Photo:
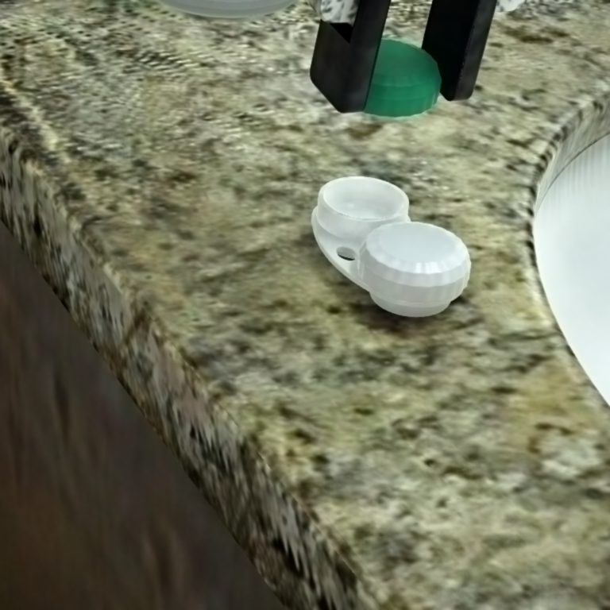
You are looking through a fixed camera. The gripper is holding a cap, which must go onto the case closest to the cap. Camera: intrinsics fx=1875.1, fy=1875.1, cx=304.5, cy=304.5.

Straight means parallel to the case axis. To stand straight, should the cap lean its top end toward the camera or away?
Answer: away
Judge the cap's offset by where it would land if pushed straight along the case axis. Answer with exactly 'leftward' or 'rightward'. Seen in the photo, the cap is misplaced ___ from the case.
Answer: rightward
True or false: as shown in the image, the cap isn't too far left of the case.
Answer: True
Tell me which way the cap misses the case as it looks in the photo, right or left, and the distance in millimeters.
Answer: Right, 2 millimeters
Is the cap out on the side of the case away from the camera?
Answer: No
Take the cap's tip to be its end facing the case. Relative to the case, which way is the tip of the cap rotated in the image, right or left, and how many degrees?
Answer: Left, 2 degrees
